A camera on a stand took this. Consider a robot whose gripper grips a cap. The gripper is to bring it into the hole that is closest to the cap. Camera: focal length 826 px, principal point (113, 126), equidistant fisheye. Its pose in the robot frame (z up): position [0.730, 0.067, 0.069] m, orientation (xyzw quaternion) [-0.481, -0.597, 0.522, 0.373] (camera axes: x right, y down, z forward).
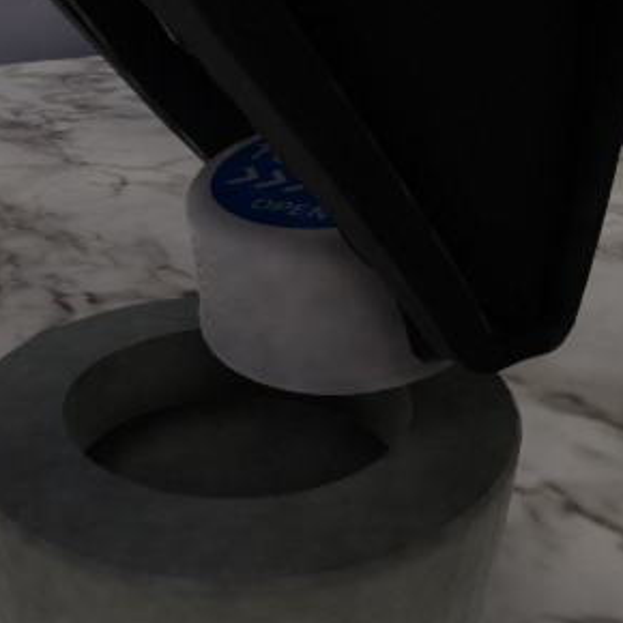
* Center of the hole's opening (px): (237, 396)
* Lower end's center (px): (350, 299)
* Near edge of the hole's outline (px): (219, 498)
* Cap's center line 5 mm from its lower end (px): (347, 257)
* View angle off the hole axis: 61°
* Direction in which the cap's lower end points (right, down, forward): [0.21, 0.93, 0.32]
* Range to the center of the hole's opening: 7.8 cm
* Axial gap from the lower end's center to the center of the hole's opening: 5.1 mm
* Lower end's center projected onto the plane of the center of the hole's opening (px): (349, 344)
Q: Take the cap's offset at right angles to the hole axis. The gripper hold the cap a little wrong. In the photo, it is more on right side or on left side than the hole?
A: Right side
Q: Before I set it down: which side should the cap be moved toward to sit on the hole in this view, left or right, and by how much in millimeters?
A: Left, 10.9 millimeters
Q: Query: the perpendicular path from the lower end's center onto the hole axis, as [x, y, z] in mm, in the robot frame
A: [12.0, -10.3, 0.0]
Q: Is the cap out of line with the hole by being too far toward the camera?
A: No
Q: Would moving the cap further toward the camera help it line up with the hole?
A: Yes
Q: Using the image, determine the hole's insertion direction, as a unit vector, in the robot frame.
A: [0.00, 0.00, -1.00]
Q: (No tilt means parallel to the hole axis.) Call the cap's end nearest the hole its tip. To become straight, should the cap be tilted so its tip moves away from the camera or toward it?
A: It should be tilted so its tip moves toward the camera.
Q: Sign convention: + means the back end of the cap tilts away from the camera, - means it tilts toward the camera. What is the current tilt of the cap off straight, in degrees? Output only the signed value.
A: -10
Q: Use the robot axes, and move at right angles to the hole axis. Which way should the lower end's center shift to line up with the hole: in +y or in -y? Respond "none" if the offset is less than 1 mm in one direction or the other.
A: -y
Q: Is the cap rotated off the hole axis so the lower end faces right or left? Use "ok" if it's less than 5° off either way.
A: Right
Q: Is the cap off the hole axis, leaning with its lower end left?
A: No
